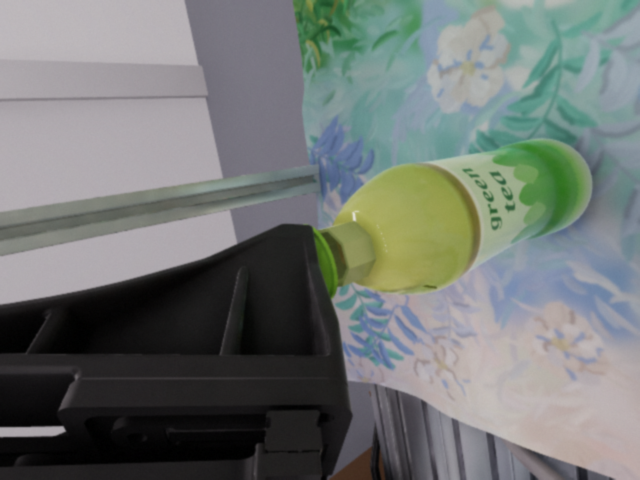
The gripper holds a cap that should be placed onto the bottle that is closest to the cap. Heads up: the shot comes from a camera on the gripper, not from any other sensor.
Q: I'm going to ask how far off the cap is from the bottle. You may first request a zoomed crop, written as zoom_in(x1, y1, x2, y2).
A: zoom_in(290, 220, 400, 330)
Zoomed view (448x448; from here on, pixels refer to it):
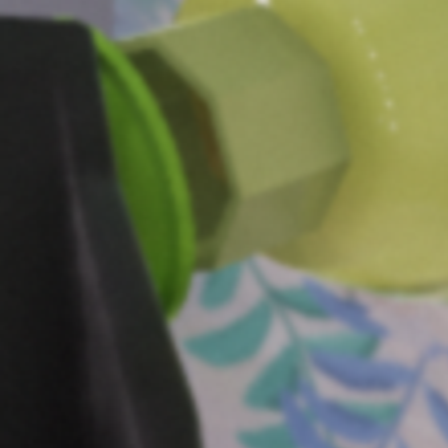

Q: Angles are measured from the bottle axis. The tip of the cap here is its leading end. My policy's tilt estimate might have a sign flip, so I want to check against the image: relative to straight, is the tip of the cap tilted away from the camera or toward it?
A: The tip is tilted toward the camera.
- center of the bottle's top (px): (153, 155)
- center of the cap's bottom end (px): (96, 175)
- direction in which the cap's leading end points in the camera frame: [0.83, -0.26, 0.50]
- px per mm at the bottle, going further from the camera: 5.6
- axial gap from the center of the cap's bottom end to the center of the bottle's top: 7.6 mm
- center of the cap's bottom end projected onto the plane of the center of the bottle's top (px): (154, 155)
